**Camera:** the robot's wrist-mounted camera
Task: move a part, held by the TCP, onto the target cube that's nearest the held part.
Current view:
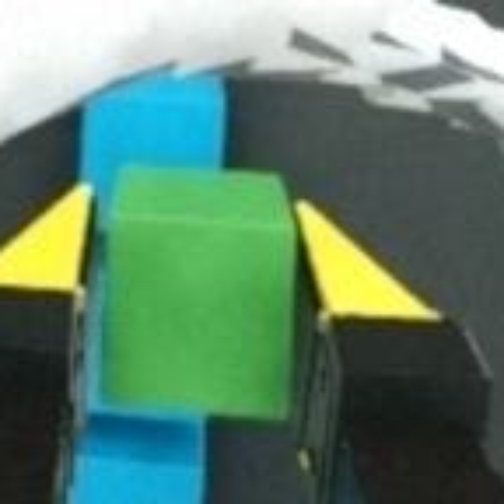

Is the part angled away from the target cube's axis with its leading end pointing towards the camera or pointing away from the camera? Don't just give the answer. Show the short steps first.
Leading end at [195, 249]
20 mm back along its center line: [196, 292]
If it were straight, that would be at [196, 300]
The difference has a component of 8.1 px towards the camera
At about 5.96 px/mm, that's 8.1 / 5.96 = 1.4 mm
Its back end leans asin(1.4 / 20) = 4° that way, so its leading end points away from the camera
Answer: Away

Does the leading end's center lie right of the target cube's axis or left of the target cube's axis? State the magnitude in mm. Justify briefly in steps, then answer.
Leading end at [195, 249], target cube at [150, 166]
Gap along the axis ≈ 26.8 mm
Pushed straight on, it lands at [195, 196]
Its miss has a component of 46.1 px right
Scale that way ≈ 4.68 px/mm
Offset = 46.1 / 4.68 = 9.9 mm
Answer: Right, 9.9 mm

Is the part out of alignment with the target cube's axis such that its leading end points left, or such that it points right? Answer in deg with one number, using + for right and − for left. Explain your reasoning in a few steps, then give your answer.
Leading end at [195, 249]
20 mm back along its center line: [196, 292]
If it were straight, that would be at [196, 300]
The difference has a component of 0.4 px left
At about 6.0 px/mm, that's 0.4 / 6.0 = 0.1 mm
Its back end leans asin(0.1 / 20) = 0° that way
Answer: 0

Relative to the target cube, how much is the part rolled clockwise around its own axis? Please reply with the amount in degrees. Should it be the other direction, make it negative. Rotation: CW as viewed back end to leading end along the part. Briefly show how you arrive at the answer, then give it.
Across its leading end, its midline runs from [116, 244] to [276, 255]
Matched to the target cube, that would run from [116, 242] to [276, 256]
So it's rolled about 1° counterclockwise
Answer: -1

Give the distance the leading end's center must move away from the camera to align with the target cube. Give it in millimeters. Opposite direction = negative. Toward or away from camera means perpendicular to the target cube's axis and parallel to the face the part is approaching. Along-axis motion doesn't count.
-5.9

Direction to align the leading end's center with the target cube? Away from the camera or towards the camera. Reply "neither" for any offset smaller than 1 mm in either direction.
Towards

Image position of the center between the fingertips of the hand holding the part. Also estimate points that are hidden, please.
[196, 247]

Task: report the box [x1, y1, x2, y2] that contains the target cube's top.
[76, 90, 225, 242]

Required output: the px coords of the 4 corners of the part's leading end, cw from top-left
[119, 163], [279, 173], [273, 338], [112, 326]

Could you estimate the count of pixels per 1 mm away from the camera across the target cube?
4.7

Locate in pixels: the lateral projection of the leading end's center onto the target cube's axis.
[144, 215]

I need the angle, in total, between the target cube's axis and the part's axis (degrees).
4°

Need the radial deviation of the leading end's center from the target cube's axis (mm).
11.5 mm
